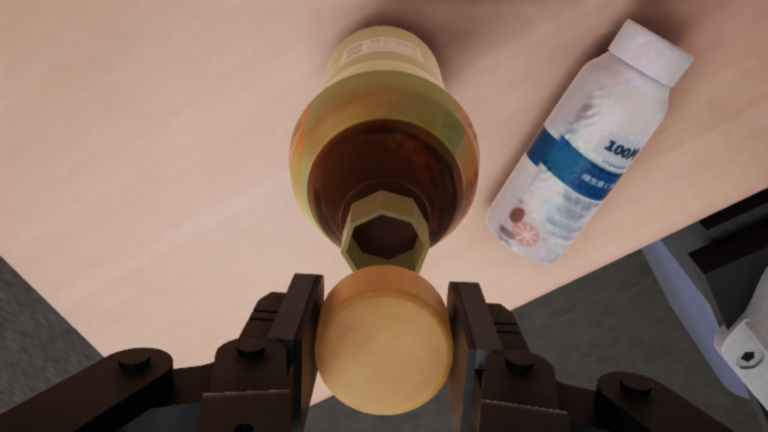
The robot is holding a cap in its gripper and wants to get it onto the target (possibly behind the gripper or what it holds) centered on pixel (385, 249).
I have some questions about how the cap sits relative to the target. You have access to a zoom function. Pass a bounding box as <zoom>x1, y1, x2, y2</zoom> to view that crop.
<zoom>250, 110, 560, 420</zoom>
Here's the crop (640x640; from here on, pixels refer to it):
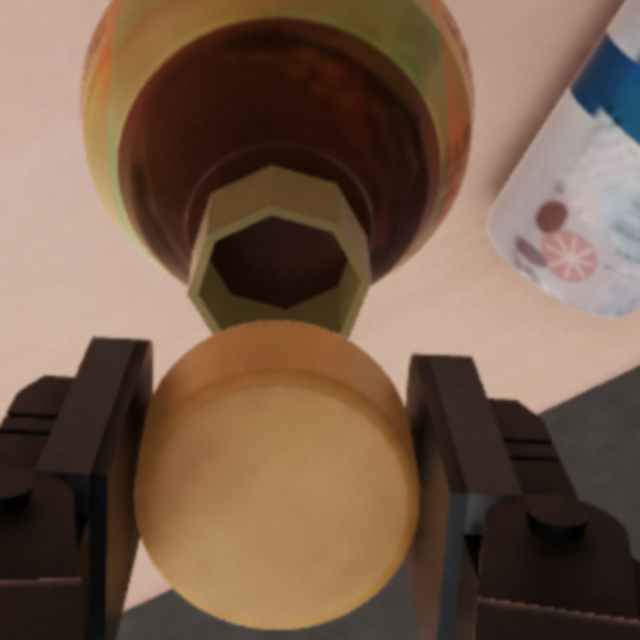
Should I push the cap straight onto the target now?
No. Tilt the cap's back end 12° away from the camera, pivoting on its leading end. Then slide it straight on.
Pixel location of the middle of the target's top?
(279, 287)
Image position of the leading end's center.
(276, 442)
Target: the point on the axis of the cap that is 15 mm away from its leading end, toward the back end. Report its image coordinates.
(275, 503)
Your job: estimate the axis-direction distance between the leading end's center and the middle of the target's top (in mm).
35.3 mm
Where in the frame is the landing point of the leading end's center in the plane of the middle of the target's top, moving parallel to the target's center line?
(277, 288)
